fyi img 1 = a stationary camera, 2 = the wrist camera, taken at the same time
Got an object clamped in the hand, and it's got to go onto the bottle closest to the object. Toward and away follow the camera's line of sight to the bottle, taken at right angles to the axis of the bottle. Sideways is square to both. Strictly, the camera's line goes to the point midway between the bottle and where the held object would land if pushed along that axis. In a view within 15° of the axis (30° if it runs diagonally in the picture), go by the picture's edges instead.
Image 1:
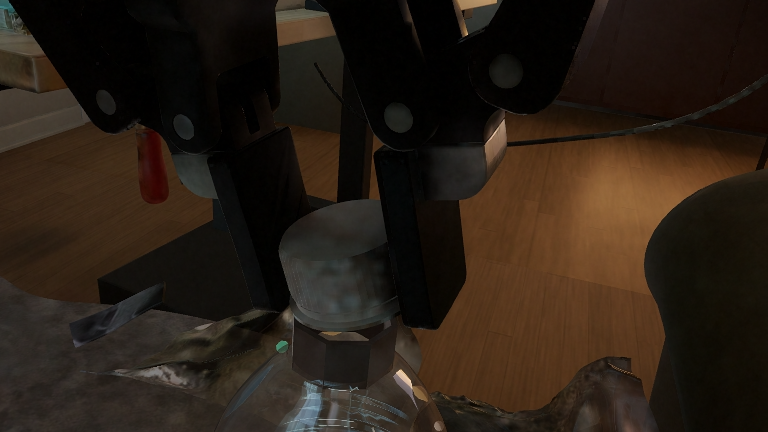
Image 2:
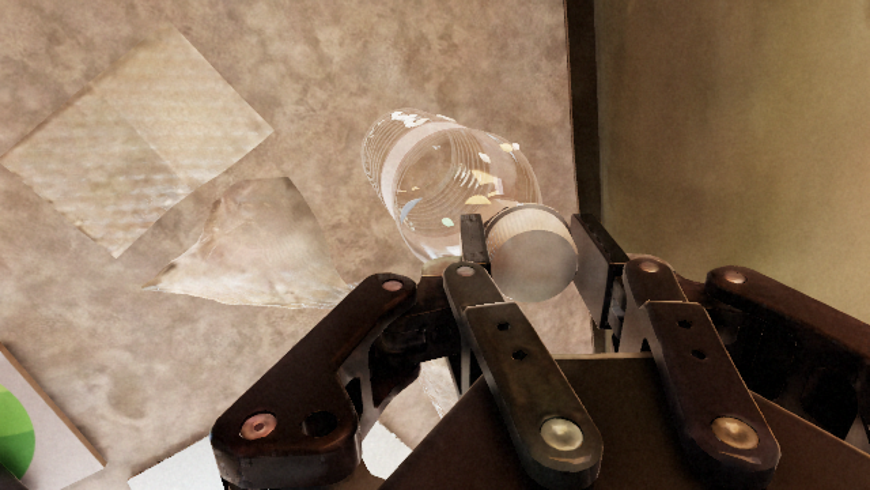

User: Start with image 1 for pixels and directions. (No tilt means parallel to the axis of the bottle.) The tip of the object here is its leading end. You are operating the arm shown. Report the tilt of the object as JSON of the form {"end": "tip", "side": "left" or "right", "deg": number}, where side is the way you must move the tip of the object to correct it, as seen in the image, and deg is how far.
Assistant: {"end": "tip", "side": "left", "deg": 17}
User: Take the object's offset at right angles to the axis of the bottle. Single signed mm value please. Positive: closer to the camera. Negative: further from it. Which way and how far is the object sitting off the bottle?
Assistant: 0.7
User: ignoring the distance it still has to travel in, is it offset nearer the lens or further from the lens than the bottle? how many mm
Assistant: nearer the lens, 0.7 mm
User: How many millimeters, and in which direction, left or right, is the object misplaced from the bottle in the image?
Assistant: 2.6 mm, right
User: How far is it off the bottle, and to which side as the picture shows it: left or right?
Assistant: 2.6 mm to the right
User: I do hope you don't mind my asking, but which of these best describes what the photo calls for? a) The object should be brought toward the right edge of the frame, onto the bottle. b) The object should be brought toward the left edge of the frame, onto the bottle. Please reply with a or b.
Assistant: b
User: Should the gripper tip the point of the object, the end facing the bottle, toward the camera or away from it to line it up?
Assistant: Toward the camera
